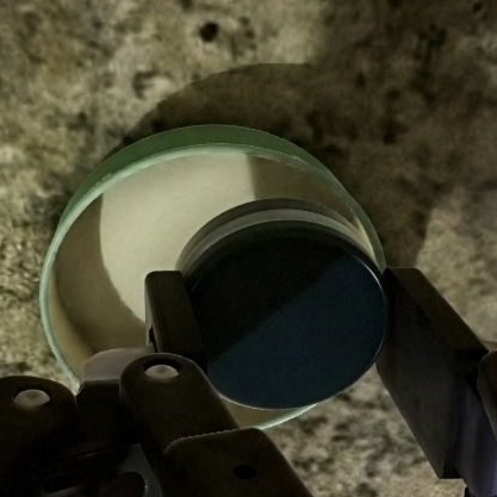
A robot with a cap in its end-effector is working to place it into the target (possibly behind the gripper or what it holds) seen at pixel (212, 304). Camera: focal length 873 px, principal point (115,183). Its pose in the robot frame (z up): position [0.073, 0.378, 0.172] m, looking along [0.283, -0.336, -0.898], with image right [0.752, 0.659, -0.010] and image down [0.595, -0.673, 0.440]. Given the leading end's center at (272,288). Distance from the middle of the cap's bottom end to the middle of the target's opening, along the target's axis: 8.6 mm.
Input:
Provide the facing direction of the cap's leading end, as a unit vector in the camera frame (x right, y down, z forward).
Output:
[0.01, -0.43, 0.90]

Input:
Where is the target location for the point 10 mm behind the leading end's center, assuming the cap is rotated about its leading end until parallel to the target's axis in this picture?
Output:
(280,317)

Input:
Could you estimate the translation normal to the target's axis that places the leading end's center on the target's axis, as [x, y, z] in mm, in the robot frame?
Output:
[-1.5, -14.3, 0.0]

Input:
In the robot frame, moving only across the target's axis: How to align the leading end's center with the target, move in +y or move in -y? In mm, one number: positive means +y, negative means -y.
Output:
-14.3

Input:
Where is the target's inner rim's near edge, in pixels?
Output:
(178,157)

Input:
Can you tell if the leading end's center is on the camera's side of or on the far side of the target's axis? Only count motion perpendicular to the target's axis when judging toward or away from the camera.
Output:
camera's side

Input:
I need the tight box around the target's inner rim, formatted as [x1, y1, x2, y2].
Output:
[48, 154, 378, 432]

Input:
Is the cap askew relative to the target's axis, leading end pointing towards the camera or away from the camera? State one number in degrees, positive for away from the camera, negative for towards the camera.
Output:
1

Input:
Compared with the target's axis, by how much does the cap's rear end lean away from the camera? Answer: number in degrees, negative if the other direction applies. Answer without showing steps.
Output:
-1

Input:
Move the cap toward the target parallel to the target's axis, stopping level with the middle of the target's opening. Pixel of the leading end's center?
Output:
(266,265)

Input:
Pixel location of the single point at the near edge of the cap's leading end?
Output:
(254,199)
